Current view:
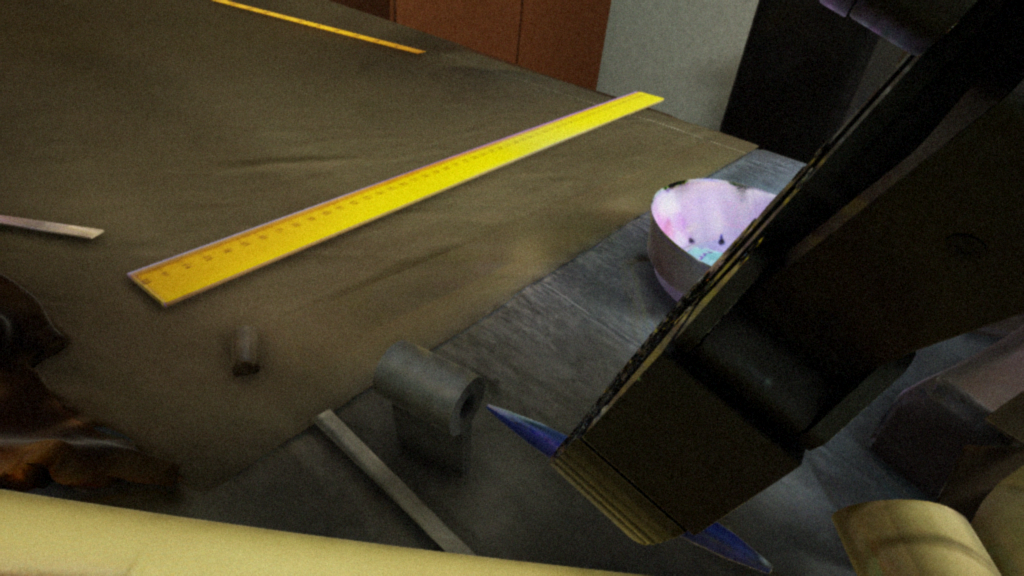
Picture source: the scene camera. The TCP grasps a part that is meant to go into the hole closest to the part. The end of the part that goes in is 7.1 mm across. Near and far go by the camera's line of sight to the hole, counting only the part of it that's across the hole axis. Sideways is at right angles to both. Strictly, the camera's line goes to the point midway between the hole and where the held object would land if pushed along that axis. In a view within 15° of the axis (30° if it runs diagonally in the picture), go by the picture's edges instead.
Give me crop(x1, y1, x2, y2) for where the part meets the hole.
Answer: crop(440, 320, 580, 460)
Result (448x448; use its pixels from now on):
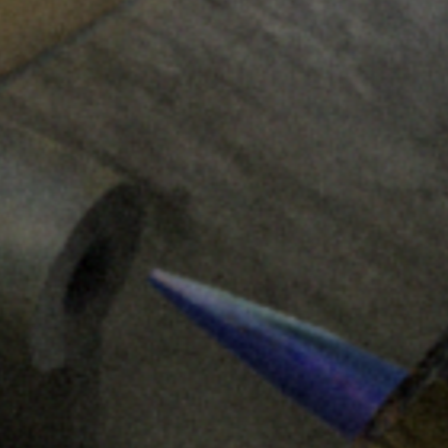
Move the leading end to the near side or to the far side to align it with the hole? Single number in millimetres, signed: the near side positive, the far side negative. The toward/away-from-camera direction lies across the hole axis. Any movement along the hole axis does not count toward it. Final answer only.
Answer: -1.9
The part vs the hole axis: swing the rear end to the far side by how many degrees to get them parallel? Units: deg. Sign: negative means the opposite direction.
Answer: 3
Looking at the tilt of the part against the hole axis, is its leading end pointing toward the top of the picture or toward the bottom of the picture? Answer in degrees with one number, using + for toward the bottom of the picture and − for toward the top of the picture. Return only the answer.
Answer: -3
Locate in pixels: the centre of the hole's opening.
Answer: (89, 276)
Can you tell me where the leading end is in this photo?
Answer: (151, 275)
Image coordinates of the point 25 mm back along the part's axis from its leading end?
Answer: (374, 404)
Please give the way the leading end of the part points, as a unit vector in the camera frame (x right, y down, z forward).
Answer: [-0.82, -0.38, 0.42]
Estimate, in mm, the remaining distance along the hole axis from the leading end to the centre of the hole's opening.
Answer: 6.3 mm
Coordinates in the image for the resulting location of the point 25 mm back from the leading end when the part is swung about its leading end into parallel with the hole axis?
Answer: (382, 394)
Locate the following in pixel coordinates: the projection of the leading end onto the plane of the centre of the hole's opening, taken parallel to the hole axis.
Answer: (96, 247)
